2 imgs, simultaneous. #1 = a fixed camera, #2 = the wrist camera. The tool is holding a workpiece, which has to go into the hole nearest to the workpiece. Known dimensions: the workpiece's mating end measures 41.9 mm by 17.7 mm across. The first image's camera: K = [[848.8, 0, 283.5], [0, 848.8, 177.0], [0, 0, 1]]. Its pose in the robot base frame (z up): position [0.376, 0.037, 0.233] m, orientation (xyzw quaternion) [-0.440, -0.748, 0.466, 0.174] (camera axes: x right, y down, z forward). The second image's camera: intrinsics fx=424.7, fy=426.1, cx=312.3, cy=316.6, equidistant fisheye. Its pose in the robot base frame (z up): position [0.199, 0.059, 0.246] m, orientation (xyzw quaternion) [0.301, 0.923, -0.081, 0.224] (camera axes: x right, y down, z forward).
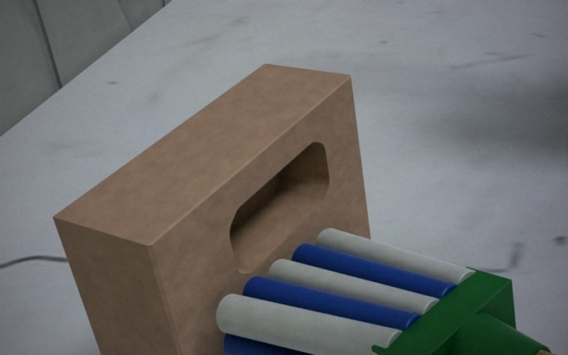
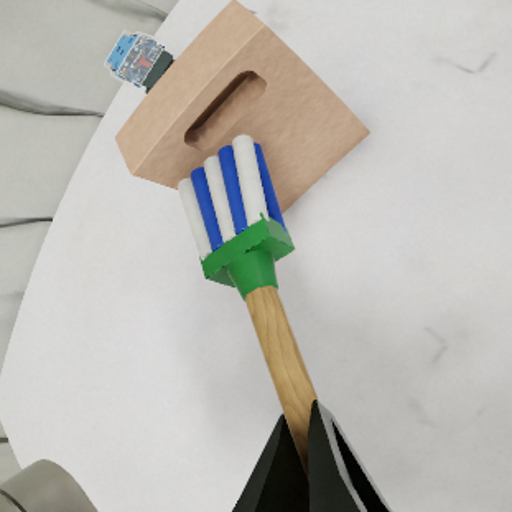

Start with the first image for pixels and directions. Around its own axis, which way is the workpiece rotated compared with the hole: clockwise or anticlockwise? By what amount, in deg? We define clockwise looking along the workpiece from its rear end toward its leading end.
4° clockwise

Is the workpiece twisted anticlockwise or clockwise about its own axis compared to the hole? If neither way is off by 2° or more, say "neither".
clockwise

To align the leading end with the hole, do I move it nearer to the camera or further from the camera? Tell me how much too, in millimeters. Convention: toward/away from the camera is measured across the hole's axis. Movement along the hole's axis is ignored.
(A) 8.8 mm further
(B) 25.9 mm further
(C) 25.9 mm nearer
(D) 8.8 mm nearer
A

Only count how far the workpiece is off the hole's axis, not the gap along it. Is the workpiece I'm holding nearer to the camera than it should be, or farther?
It's nearer than it should be.

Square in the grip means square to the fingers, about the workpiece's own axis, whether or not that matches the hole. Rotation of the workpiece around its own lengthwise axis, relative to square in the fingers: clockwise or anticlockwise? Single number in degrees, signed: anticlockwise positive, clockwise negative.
-1

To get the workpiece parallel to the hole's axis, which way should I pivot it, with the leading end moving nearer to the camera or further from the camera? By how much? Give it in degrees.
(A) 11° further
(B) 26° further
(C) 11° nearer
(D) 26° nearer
C

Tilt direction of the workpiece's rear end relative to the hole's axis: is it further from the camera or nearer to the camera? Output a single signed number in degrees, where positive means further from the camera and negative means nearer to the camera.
-11

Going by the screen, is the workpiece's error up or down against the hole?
The error is down on the screen.

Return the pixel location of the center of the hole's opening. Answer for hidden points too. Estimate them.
(283, 205)

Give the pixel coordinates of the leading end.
(281, 288)

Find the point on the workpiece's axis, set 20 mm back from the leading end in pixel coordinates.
(344, 312)

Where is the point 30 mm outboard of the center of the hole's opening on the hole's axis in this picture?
(387, 230)

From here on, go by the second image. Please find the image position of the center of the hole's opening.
(224, 111)

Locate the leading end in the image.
(217, 165)

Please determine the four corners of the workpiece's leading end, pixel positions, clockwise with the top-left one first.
(173, 185), (243, 129), (264, 146), (195, 197)

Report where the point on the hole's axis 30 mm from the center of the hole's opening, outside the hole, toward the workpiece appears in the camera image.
(255, 153)

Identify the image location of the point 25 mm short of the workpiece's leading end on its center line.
(231, 207)

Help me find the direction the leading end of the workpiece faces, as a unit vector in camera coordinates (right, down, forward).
[-0.35, -0.88, 0.31]

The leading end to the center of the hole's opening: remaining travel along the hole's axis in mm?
11.2 mm

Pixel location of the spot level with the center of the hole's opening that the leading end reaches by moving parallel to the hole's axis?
(208, 150)

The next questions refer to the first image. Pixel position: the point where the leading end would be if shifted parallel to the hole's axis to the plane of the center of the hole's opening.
(243, 277)
